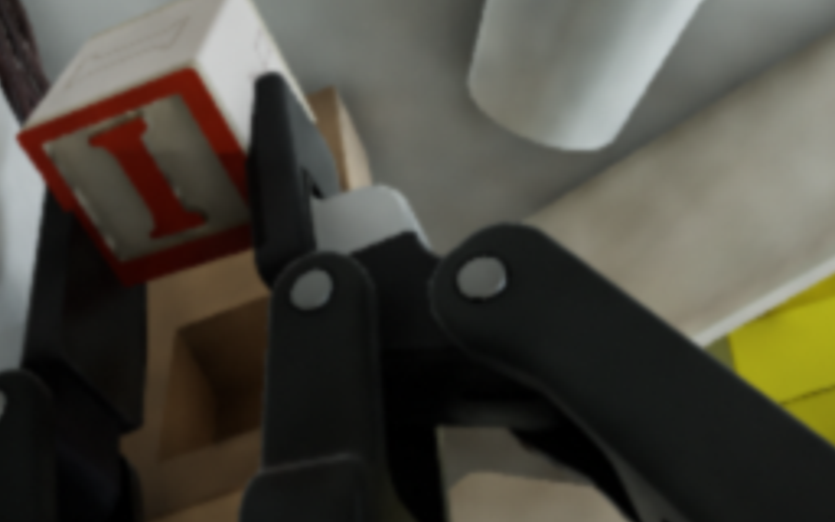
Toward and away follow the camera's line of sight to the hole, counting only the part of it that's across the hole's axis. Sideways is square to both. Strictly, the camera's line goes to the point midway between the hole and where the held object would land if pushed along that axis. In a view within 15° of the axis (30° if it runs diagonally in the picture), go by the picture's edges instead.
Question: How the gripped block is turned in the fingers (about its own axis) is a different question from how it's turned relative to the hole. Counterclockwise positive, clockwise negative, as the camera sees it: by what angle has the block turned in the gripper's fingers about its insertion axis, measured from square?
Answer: -9.0°

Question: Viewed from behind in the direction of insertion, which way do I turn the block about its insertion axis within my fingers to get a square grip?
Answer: Anticlockwise

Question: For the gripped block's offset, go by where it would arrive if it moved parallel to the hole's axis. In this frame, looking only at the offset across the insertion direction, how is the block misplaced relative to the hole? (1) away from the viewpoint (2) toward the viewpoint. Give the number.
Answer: 1

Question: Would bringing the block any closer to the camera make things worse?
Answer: No

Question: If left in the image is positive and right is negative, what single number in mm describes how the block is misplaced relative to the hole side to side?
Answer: -8.9 mm

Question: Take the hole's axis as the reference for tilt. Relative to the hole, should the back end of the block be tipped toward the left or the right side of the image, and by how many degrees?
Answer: Toward the right side, 2.8 degrees

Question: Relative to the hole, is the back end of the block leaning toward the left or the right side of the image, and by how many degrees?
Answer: Toward the left side, 2.8 degrees

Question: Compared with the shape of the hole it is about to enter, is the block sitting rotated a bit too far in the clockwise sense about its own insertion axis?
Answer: Yes

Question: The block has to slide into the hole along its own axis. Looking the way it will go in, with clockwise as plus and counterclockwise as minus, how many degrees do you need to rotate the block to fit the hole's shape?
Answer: -10.4°

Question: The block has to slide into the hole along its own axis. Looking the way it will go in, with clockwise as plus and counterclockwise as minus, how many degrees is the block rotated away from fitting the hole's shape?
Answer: +10.4°
